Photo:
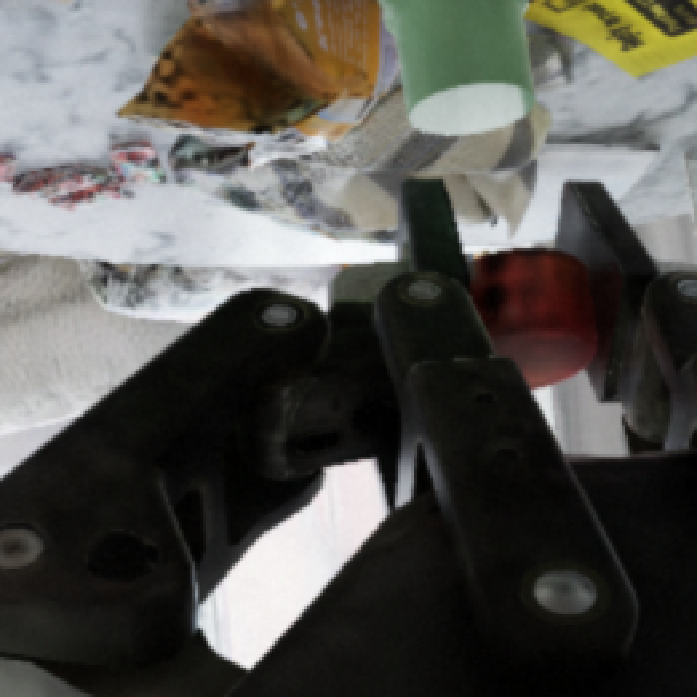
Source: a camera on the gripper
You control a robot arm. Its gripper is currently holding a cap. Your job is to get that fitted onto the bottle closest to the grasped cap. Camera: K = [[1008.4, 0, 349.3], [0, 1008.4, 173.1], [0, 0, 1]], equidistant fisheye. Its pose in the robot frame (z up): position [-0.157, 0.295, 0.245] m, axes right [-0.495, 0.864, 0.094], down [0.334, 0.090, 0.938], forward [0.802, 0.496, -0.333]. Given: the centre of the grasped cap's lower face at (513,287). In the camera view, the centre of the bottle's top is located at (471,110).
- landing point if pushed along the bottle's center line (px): (486,108)
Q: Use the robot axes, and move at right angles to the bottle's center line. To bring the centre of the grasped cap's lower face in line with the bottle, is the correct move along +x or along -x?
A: +x
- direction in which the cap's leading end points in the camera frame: [-0.03, -0.80, 0.60]
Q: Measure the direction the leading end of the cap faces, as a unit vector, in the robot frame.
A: [0.23, 0.19, -0.95]
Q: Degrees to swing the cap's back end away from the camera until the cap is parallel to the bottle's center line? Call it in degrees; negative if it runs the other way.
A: 17.3
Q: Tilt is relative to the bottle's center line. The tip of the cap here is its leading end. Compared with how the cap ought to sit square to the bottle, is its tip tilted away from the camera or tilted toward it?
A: Away from the camera
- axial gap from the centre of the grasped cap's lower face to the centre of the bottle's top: 30 mm
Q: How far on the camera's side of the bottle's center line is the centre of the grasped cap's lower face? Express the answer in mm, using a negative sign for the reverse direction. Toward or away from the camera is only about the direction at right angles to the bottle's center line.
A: 0
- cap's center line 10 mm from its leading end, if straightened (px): (521,349)
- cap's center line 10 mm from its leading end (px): (521,343)
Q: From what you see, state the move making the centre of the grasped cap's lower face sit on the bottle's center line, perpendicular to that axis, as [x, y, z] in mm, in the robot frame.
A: [1.7, -1.9, 0.0]
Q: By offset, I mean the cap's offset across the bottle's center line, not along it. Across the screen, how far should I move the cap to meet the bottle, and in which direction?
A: 3 mm to the left
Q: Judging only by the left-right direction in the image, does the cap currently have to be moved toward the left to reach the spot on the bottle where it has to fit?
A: Yes
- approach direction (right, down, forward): [-0.09, -0.94, 0.33]
